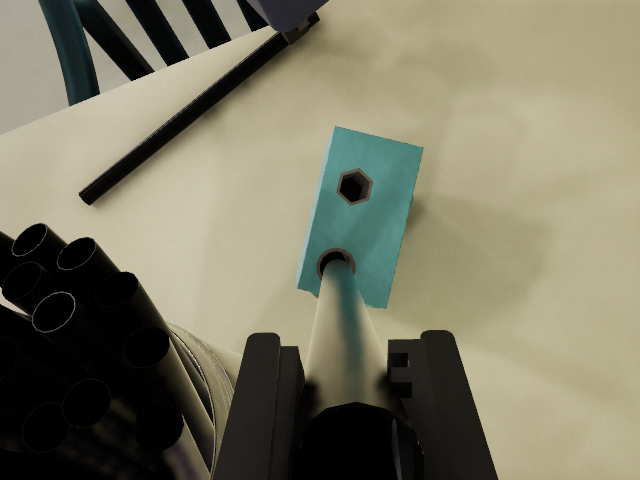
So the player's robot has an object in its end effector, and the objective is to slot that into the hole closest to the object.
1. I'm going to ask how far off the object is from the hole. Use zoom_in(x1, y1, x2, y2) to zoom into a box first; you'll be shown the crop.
zoom_in(290, 230, 390, 330)
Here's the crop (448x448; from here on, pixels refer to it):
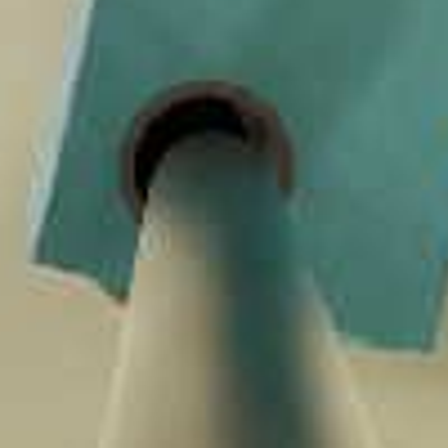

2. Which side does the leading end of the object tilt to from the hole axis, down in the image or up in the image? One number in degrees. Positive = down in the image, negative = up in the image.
-1

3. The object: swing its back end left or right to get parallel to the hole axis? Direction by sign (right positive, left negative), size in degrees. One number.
4

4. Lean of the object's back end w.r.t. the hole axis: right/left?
Left

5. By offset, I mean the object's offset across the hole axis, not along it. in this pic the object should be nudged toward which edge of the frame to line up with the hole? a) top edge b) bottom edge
a

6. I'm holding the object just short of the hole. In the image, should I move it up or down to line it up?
up
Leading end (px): (213, 193)
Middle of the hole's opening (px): (206, 168)
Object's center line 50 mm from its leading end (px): (218, 250)
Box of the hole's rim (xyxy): [134, 94, 278, 241]
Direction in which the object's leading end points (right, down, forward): [0.02, -0.03, 1.00]

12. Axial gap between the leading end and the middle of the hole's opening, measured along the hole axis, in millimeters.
Hard to tell from nearly end-on: roughly 0 to 15 mm. A side view would settle it.
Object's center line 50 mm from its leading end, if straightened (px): (271, 240)
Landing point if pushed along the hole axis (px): (210, 191)
